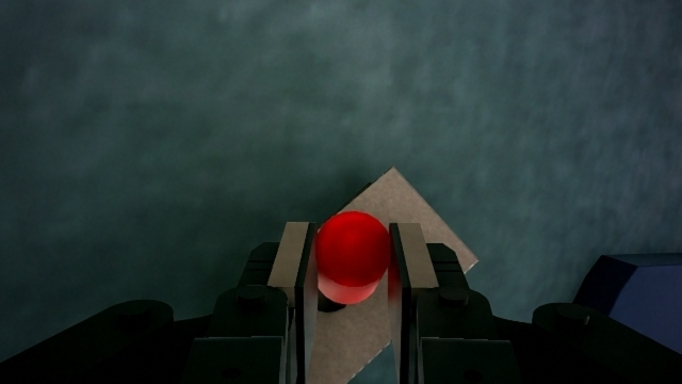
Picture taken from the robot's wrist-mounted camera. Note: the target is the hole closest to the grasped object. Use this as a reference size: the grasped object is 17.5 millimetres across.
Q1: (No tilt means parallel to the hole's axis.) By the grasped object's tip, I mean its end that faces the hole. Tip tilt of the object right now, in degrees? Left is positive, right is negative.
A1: -4°

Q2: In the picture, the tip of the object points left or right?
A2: right

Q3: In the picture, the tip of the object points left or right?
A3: right

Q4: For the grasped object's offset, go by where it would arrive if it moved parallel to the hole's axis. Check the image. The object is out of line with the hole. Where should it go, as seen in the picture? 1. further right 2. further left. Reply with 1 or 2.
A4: 2

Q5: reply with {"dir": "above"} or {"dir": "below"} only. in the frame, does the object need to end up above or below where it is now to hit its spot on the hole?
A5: {"dir": "above"}

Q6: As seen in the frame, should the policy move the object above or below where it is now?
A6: Above

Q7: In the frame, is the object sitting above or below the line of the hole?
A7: Below

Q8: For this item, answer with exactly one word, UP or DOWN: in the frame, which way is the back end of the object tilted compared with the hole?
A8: UP

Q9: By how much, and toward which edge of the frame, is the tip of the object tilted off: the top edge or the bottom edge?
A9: 2° toward the bottom edge

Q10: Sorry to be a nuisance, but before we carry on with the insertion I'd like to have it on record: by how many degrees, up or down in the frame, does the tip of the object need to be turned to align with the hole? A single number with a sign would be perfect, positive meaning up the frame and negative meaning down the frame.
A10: +2°
